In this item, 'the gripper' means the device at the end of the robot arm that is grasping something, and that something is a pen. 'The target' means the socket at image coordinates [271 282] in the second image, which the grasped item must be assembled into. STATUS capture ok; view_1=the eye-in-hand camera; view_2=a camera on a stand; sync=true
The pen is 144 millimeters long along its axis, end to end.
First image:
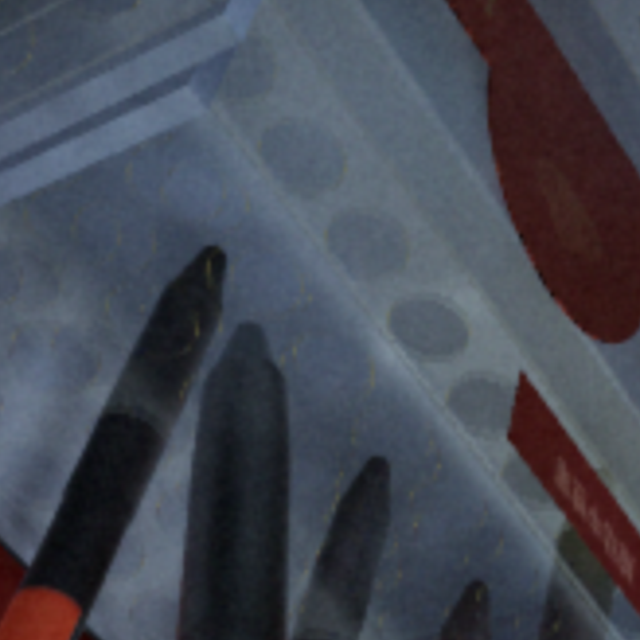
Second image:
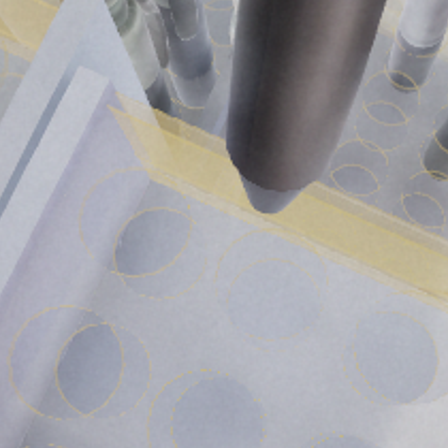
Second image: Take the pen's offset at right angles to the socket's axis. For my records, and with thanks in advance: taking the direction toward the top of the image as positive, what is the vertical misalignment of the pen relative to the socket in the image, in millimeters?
+6.5 mm

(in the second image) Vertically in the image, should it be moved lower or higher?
Lower

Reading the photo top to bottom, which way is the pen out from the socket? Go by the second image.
Toward the top

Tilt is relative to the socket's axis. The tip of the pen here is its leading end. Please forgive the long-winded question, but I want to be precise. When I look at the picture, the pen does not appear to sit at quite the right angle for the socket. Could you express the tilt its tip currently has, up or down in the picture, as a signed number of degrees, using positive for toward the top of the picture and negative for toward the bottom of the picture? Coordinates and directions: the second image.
-13.1°

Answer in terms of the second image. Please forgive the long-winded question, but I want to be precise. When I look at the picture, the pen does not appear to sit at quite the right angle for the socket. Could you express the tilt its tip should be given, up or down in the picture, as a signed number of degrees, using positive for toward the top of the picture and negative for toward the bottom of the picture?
+13.1°

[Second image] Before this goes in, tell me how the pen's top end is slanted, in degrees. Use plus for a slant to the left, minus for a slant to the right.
-5.3°
